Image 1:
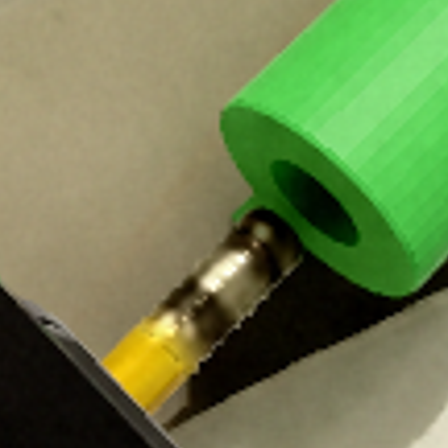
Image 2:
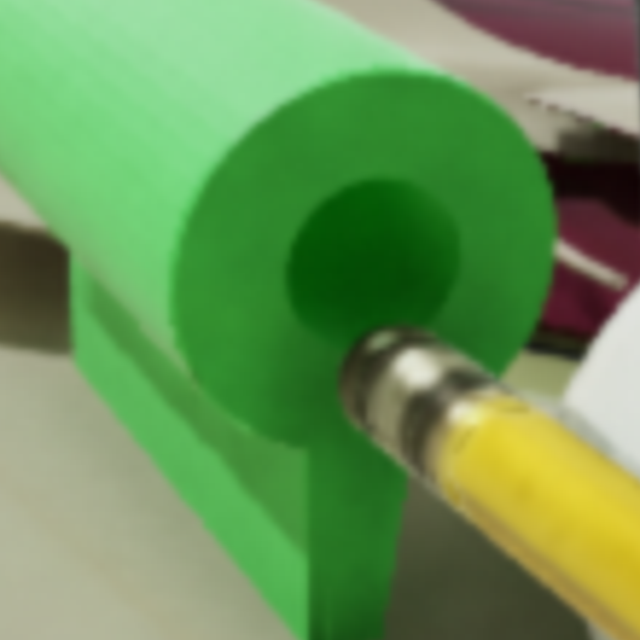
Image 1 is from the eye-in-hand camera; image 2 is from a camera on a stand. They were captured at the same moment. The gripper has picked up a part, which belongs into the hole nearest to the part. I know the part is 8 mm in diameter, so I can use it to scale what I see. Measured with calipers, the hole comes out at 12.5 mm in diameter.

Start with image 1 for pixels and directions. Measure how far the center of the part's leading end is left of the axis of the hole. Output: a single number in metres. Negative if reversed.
0.0005
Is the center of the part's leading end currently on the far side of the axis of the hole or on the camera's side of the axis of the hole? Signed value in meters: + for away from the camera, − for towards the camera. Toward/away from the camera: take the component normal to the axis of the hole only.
0.0070
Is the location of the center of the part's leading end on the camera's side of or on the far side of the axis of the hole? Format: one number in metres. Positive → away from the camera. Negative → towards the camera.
0.0070
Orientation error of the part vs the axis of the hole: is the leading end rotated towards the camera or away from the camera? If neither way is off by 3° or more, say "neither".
neither
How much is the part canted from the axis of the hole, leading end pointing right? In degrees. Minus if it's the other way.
-1
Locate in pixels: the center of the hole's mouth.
(314,203)
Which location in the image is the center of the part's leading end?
(280,230)
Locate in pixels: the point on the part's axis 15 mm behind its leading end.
(186,326)
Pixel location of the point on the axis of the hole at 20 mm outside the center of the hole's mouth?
(183,334)
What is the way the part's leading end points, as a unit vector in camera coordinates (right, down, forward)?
[0.67, -0.65, 0.35]
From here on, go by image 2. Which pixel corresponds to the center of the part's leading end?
(387,373)
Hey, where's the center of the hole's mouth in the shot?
(375,265)
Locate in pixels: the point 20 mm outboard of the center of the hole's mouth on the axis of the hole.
(496,358)
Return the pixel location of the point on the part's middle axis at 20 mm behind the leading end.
(514,470)
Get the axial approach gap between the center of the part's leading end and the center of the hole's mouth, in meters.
0.0027
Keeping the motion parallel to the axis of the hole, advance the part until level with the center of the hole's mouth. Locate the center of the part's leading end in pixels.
(372,361)
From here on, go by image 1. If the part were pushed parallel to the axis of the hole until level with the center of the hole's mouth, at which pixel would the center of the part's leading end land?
(296,213)
